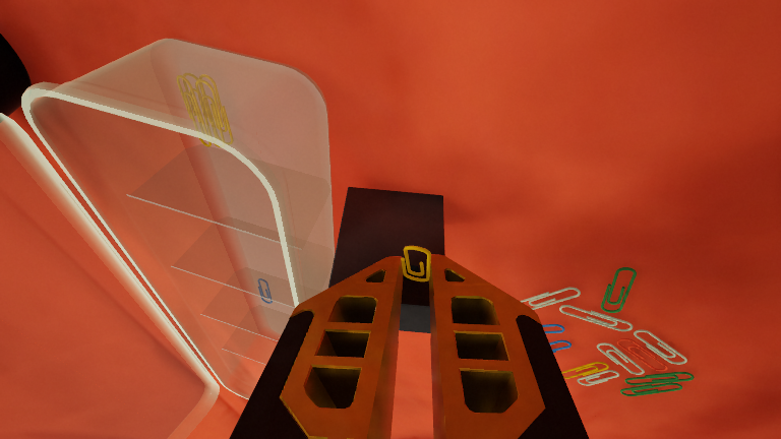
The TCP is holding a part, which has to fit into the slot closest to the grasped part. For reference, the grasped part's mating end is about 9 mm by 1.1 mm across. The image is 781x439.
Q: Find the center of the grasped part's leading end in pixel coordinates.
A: (416, 279)

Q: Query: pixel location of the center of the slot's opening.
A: (400, 271)

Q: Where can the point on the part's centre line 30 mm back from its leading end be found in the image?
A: (414, 252)

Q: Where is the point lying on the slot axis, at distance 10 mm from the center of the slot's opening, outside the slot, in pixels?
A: (402, 255)

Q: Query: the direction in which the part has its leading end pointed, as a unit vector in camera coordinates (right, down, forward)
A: [0.08, 0.39, 0.92]

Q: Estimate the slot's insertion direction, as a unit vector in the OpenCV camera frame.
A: [-0.06, 0.65, 0.75]

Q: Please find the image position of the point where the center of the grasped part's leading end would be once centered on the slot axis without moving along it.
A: (401, 263)

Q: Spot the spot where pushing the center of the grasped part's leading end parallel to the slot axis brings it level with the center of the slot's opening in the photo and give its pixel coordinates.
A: (414, 288)

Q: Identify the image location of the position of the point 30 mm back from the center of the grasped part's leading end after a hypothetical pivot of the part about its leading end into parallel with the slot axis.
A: (428, 223)

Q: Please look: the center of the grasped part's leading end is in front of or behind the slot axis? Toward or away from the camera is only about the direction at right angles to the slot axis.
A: In front

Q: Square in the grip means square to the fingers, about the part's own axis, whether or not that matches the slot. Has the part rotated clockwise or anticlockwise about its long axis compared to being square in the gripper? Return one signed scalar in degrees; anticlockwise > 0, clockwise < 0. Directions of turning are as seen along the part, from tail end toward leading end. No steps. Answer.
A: -10.1

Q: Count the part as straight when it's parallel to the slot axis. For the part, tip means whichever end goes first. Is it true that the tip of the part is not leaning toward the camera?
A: Yes

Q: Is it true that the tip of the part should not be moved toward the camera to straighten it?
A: No

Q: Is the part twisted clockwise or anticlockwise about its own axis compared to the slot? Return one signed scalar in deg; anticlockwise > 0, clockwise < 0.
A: -9.4

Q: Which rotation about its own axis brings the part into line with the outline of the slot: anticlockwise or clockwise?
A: Anticlockwise

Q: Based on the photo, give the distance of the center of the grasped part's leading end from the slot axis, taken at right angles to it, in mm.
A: 8 mm
